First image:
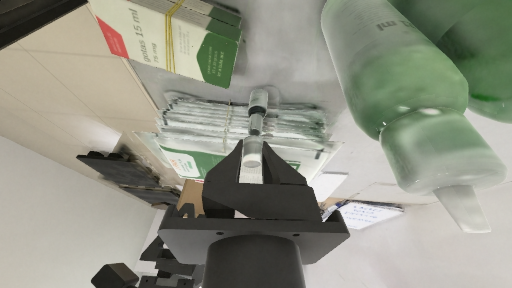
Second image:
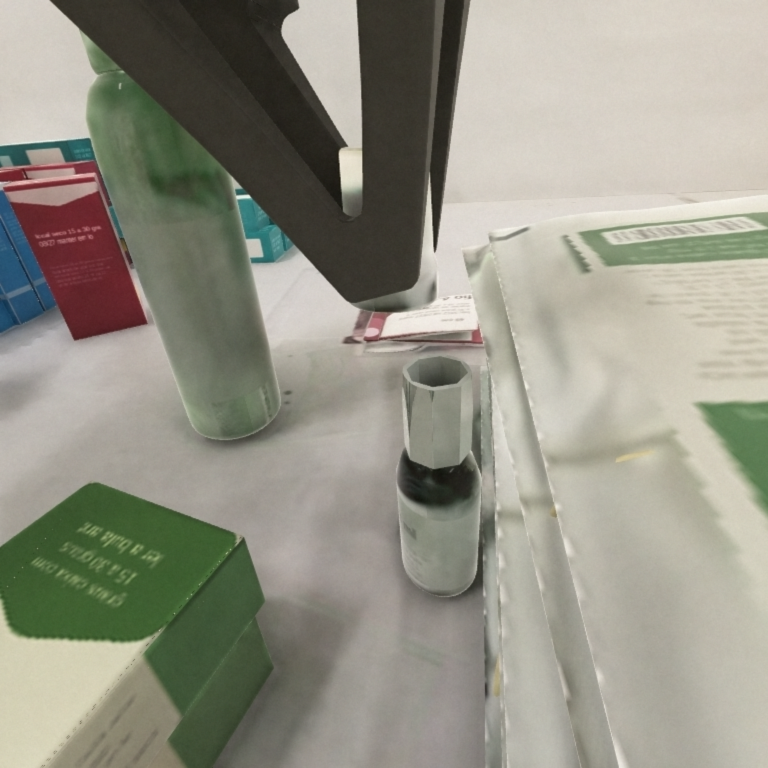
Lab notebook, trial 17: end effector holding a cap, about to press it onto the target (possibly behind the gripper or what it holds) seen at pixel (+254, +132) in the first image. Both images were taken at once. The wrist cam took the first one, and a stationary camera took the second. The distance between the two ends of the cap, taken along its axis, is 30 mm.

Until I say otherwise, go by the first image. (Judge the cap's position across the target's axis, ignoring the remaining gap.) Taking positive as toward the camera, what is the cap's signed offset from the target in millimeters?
+9.6 mm
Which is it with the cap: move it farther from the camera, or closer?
Move it farther from the camera, 9.6 mm.
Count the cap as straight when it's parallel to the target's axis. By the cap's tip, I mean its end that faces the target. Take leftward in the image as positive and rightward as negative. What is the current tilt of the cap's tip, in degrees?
2°
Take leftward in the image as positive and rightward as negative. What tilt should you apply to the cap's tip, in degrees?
-2°
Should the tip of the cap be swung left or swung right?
It should be swung right.
